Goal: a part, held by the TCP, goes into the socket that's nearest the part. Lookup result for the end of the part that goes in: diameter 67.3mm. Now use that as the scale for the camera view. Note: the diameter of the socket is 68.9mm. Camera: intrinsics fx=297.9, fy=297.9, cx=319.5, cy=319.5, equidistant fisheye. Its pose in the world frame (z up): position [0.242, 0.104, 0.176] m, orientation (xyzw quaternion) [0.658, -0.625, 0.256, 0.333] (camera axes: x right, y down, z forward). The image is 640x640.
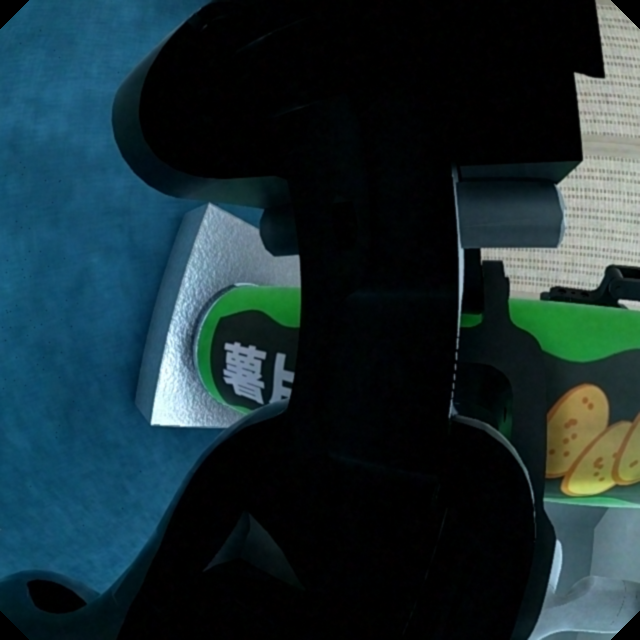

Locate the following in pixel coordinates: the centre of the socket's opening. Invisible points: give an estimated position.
[243, 342]

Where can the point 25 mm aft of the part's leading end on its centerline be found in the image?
[278, 354]

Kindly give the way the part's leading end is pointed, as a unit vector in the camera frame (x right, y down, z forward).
[-0.82, -0.09, 0.57]

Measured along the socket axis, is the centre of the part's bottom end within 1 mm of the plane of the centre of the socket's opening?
No

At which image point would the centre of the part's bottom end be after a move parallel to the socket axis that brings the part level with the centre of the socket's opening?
[234, 343]

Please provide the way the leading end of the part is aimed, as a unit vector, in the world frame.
[-0.03, 0.10, -0.99]

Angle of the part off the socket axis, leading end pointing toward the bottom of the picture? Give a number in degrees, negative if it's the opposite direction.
3.5

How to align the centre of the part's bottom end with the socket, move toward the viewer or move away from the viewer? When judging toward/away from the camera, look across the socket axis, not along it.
Away

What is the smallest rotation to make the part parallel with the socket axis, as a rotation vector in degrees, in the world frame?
[-6, -2, 0]

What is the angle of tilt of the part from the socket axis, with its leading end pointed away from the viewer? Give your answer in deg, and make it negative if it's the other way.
-5.2

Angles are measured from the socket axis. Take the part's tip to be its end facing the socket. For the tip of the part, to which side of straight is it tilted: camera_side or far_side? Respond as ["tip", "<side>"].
["tip", "camera_side"]

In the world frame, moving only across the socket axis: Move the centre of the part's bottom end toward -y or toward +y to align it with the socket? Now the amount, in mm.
-y, 6 mm

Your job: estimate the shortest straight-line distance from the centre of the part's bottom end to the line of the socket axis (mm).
6 mm
